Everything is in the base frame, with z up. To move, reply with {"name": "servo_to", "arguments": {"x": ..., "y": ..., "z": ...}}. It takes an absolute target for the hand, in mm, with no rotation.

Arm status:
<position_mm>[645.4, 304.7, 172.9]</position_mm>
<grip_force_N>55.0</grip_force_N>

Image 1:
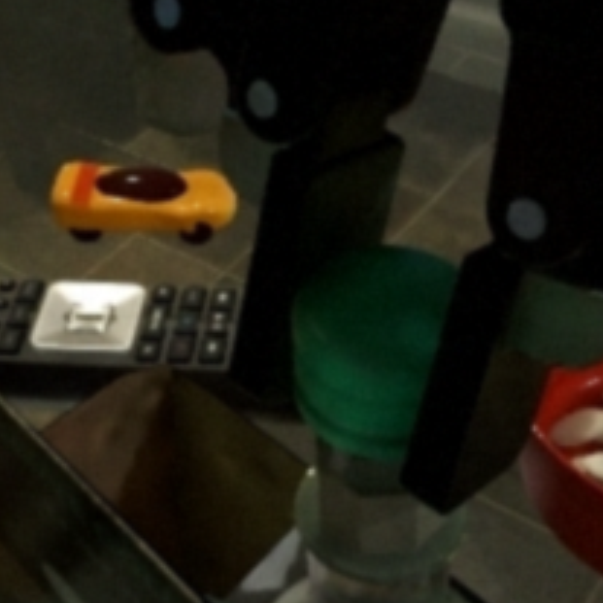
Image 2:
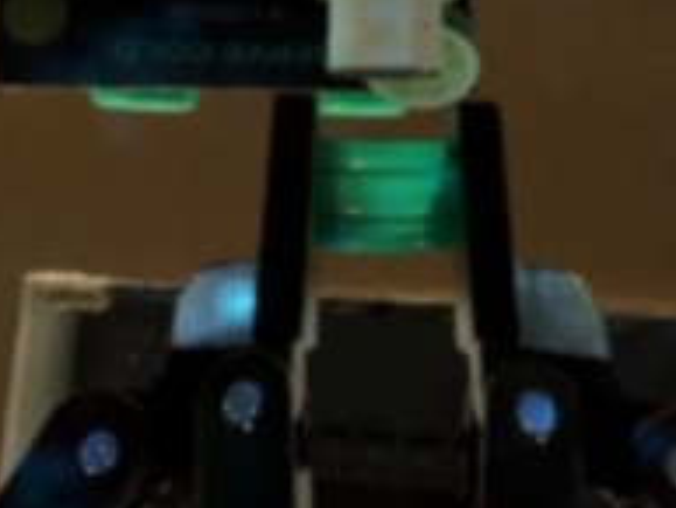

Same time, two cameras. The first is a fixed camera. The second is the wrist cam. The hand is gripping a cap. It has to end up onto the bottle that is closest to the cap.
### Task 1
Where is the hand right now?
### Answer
[645.4, 304.7, 172.9]
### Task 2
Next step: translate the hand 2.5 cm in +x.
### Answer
{"name": "servo_to", "arguments": {"x": 670.4, "y": 304.7, "z": 172.9}}
